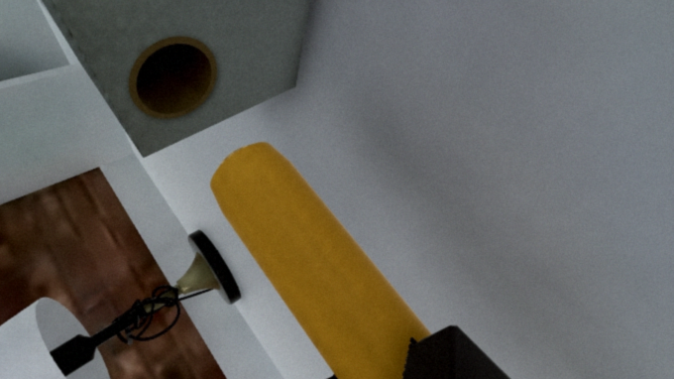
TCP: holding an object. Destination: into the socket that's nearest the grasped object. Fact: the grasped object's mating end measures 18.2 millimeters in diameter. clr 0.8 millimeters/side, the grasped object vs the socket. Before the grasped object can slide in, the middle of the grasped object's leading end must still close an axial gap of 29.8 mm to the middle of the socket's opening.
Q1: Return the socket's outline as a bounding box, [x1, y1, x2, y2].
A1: [136, 43, 211, 113]
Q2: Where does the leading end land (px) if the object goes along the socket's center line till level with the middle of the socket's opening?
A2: [169, 73]
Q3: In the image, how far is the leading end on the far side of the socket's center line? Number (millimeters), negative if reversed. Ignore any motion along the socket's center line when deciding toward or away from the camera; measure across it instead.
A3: -3.1
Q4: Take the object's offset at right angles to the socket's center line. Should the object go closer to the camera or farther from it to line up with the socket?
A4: Farther
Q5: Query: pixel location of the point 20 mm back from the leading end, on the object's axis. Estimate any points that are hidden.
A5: [292, 234]
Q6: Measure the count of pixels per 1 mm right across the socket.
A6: 4.0
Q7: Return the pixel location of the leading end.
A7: [237, 161]
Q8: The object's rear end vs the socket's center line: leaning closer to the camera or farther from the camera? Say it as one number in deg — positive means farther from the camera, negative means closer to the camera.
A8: 3
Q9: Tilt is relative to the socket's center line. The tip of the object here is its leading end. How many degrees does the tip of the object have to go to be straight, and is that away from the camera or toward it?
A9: 3°, away from the camera
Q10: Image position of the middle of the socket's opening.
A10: [176, 81]
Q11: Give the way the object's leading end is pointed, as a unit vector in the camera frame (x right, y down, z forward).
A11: [-0.60, -0.78, 0.19]
